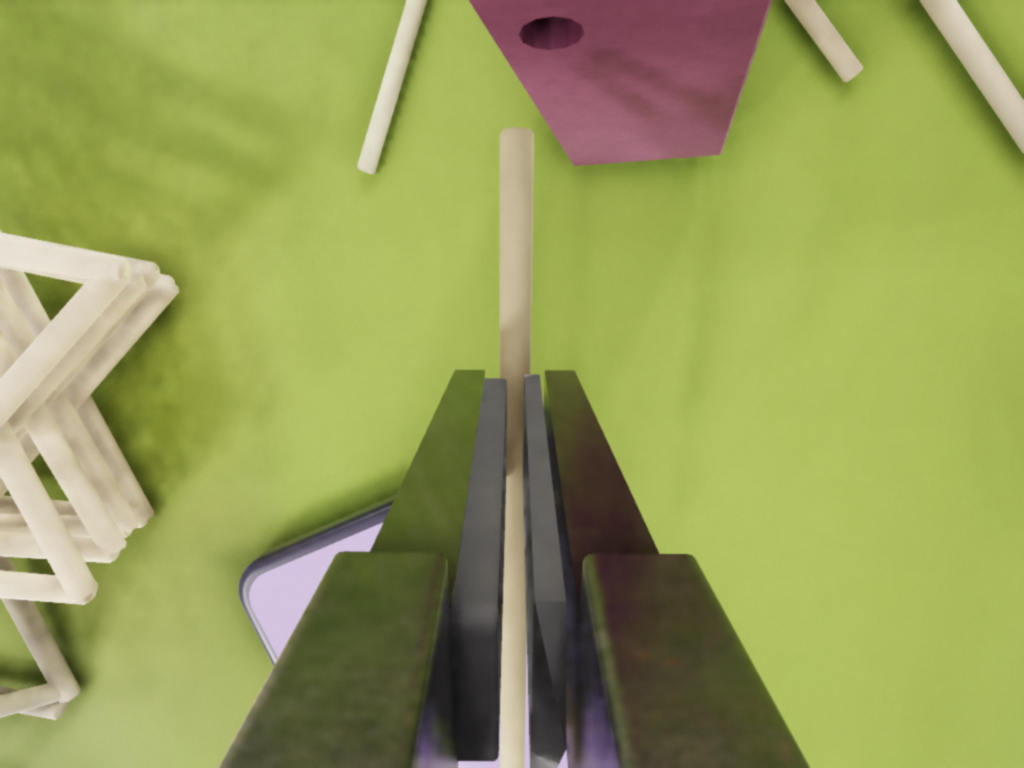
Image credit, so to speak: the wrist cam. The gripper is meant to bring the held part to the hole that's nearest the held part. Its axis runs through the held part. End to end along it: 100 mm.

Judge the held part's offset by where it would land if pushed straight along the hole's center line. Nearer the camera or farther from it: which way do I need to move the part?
Farther from it.

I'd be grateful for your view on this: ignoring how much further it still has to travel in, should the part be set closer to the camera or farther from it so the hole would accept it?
farther

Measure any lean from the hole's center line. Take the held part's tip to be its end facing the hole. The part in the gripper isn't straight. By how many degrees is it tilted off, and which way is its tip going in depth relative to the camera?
7.4°, tip toward the camera

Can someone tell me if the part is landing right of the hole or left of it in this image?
It's landing left of it.

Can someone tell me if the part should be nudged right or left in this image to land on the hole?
It should be nudged right.
